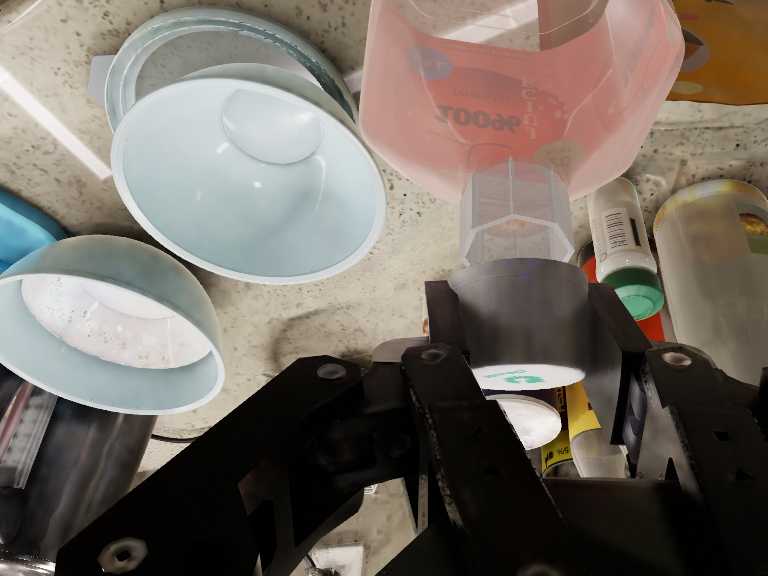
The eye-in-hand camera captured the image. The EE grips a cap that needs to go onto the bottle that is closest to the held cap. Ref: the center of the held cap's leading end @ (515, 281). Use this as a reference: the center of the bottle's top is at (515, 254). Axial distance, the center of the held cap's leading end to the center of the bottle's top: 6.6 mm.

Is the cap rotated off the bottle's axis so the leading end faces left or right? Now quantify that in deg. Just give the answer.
0°

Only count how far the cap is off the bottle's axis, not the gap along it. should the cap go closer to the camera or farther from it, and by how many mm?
closer to the camera, 2.4 mm

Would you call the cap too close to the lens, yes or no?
No

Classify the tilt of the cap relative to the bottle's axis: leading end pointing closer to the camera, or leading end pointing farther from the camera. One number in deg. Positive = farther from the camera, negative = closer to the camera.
-21

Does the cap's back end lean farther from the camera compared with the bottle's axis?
yes
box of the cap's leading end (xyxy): [446, 257, 587, 302]
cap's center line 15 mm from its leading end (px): (518, 343)
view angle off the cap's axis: 71°
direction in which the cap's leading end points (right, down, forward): [0.02, -0.95, 0.32]
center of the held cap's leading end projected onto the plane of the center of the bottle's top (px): (515, 260)
